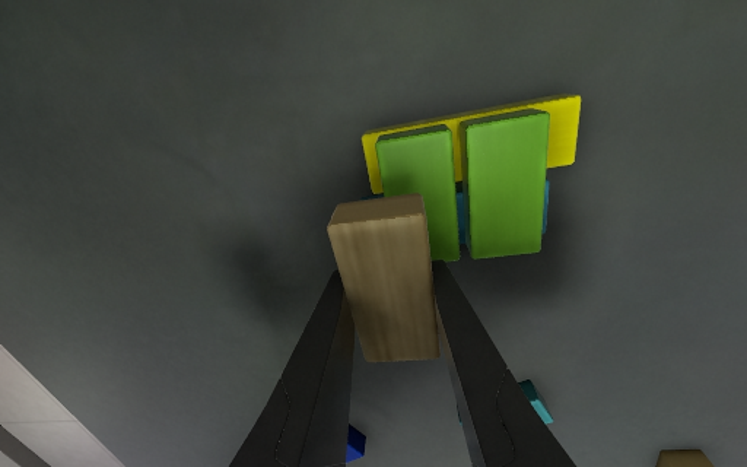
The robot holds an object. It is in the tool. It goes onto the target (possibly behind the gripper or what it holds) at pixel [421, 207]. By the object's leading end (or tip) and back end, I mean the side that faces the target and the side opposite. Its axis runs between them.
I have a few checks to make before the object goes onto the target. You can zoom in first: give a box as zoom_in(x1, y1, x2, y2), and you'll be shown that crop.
zoom_in(210, 60, 530, 380)
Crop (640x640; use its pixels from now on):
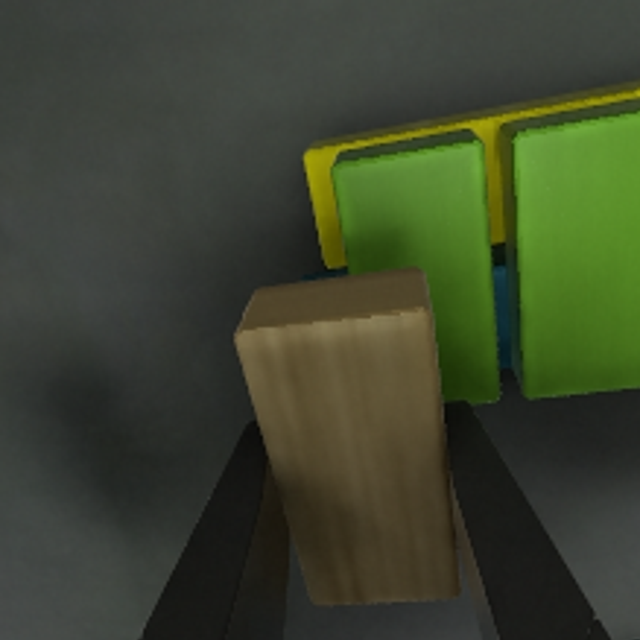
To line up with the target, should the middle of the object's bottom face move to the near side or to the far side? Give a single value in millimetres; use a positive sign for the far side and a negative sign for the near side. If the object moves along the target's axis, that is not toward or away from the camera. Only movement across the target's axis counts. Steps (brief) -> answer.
Leading end at [363, 422], target at [422, 294]
Gap along the axis ≈ 25.1 mm
Pushed straight on, it lands at [368, 354]
Its miss has a component of 58.3 px to the far side
Scale that way ≈ 4.44 px/mm
Offset = 58.3 / 4.44 = 13.1 mm
=> -13.1
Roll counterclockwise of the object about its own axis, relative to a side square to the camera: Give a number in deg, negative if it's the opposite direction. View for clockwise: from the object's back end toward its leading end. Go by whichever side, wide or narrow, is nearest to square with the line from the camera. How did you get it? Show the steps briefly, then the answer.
Across its leading end, its midline runs from [289, 429] to [440, 414]
Square to the camera, that would run from [287, 418] to [440, 425]
So it's rolled about 10° counterclockwise
=> 10
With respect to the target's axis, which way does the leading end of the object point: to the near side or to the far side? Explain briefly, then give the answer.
If it were straight, the object would be seen about 34° from end-on
It's seen about 37° from end-on
Its back end leans 37 - 34 = 3° to the far side, so its leading end points to the near side
=> Near side
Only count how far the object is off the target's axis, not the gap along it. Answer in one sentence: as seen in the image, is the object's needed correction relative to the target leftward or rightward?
Its needed correction is rightward.
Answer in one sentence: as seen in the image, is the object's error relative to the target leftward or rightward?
Its error is leftward.
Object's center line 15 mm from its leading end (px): [361, 482]
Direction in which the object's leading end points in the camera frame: [0.08, -0.50, 0.86]
